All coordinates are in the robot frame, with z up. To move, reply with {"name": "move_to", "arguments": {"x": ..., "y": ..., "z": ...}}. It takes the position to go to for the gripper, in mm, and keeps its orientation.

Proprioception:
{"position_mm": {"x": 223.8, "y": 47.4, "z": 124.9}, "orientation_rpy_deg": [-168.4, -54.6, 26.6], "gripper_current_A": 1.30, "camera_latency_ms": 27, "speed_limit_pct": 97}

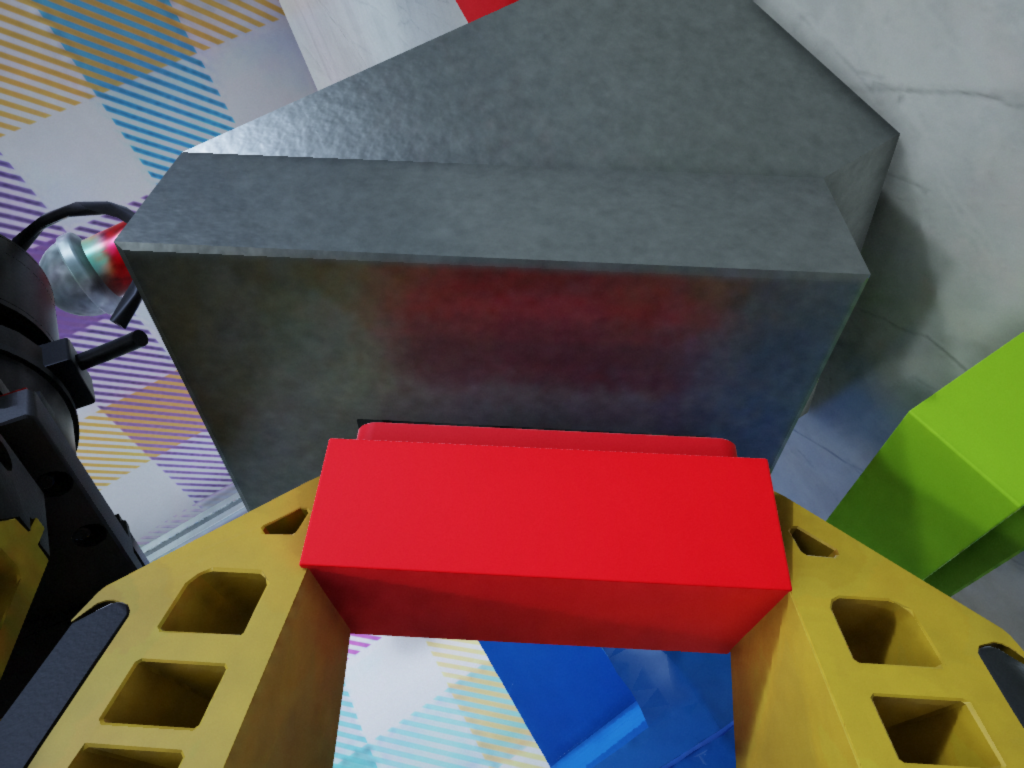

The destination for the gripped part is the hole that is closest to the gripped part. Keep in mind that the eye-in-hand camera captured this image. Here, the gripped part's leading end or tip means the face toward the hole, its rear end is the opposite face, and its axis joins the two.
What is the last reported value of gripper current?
1.30 A

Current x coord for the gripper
223.8
